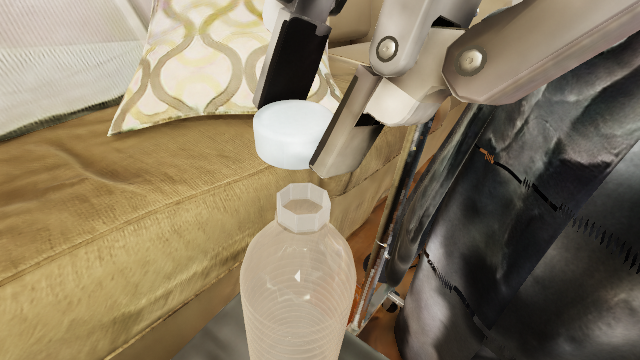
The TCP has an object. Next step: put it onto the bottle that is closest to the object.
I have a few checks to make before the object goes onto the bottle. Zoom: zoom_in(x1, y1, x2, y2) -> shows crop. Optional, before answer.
zoom_in(210, 100, 400, 290)
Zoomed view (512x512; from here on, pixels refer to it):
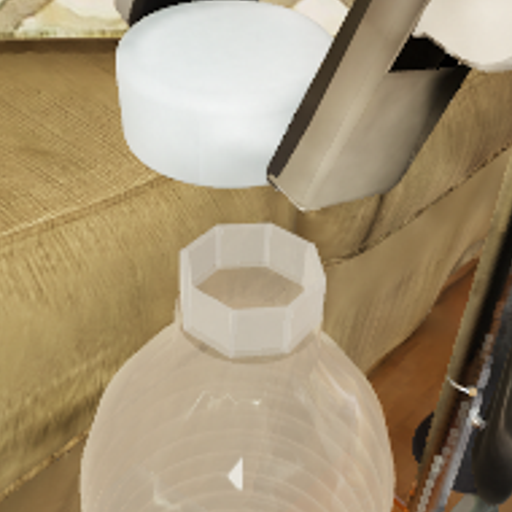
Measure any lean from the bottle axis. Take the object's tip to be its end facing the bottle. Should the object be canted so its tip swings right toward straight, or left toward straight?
Left
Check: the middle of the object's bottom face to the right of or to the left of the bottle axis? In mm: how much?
4.5 mm left
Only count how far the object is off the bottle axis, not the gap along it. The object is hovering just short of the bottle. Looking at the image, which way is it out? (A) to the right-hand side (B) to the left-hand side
B
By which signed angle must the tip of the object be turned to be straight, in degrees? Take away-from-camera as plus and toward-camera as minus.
-3°
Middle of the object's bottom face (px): [230, 125]
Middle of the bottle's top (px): [252, 265]
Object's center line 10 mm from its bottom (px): [229, 62]
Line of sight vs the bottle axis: 50 degrees
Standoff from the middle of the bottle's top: 26.0 mm
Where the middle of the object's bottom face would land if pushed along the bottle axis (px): [224, 264]
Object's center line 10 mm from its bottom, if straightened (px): [233, 61]
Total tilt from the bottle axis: 4 degrees
